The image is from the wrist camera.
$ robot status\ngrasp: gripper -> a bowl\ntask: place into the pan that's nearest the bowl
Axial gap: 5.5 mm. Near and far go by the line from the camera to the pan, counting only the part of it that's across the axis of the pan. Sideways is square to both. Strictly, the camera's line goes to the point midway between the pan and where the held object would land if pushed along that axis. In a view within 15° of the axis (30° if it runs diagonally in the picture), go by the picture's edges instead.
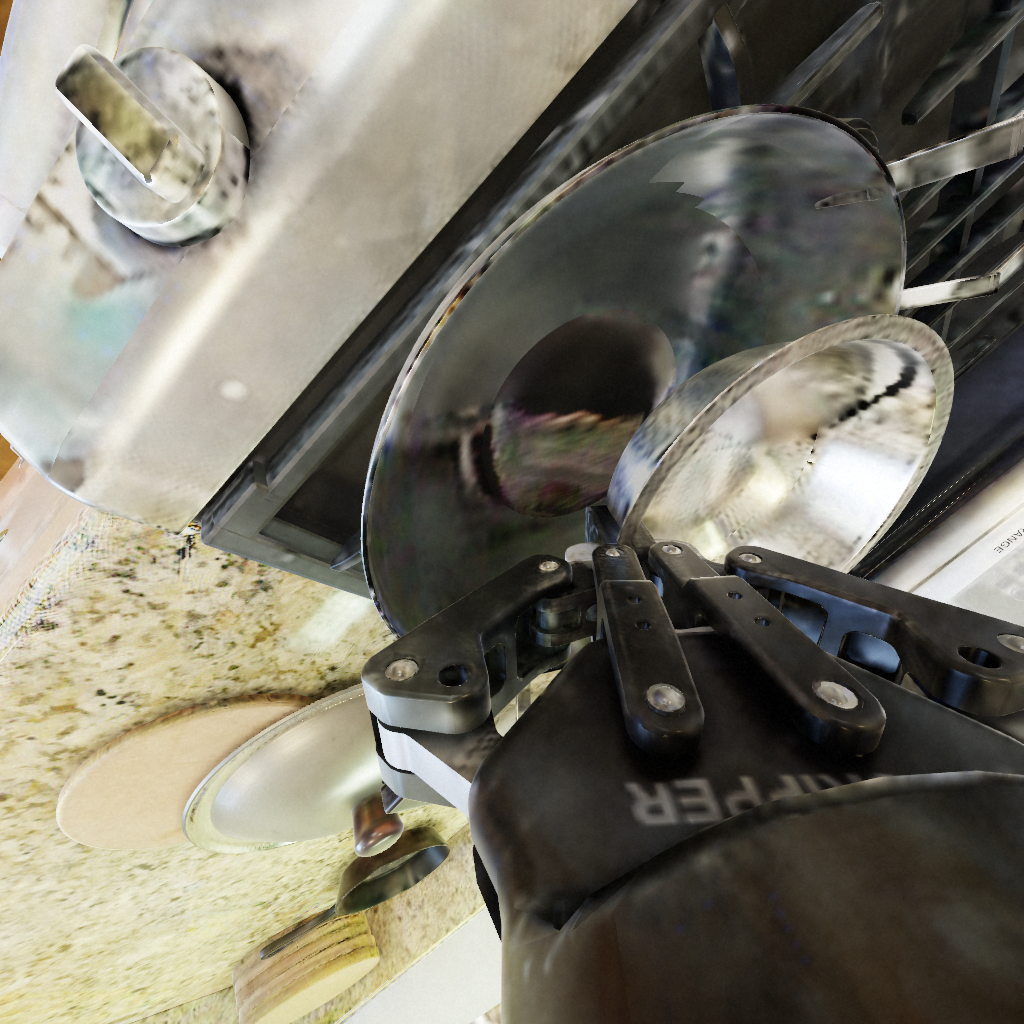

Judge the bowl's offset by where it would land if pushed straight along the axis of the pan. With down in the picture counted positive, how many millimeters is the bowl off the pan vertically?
-20.0 mm

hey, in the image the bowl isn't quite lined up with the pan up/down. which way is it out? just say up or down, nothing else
up

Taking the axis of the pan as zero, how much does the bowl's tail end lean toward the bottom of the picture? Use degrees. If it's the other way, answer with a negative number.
0

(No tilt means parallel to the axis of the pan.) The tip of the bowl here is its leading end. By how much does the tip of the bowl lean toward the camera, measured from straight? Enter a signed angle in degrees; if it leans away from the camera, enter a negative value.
-9°
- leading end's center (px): (691, 460)
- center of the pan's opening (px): (655, 492)
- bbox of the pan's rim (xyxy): [367, 120, 887, 675]
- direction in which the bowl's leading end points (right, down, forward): [-0.34, -0.55, 0.77]
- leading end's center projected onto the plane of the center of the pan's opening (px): (682, 454)
